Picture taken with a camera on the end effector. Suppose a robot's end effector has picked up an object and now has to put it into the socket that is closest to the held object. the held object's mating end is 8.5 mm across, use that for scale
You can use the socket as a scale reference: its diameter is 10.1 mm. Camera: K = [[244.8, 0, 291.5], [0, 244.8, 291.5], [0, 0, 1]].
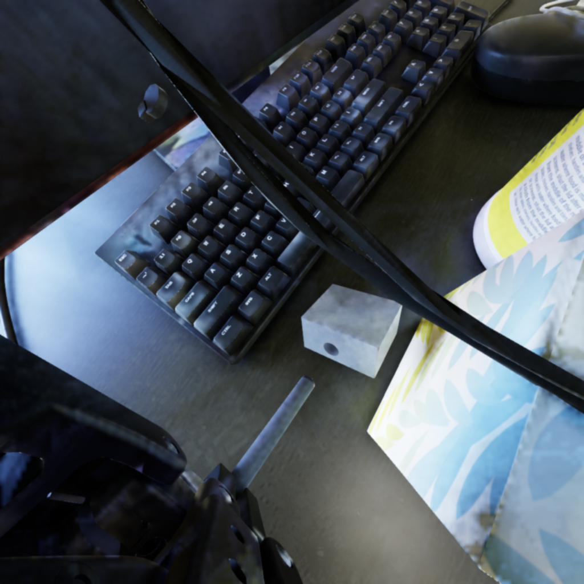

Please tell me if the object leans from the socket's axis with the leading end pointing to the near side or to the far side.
far side

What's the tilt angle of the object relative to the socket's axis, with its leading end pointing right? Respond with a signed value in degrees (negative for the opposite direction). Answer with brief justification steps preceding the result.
Leading end at (310, 378)
50 mm back along its center line: (251, 463)
If it were straight, that would be at (249, 463)
The difference has a component of 1.0 px right
At about 2.45 px/mm, that's 1.0 / 2.45 = 0.4 mm
Its rear end leans asin(0.4 / 50) = 0° that way
Answer: 0

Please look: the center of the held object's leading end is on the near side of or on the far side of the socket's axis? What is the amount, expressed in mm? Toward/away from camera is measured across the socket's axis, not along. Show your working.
Leading end at (310, 378), socket at (331, 349)
Gap along the axis ≈ 20.8 mm
Pushed straight in, it lands at (328, 353)
Its miss has a component of 4.8 px to the far side
Scale that way ≈ 0.94 px/mm
Offset = 4.8 / 0.94 = 5.1 mm
Answer: 5.1 mm to the far side
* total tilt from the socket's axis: 4°
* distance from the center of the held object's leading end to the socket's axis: 5.1 mm
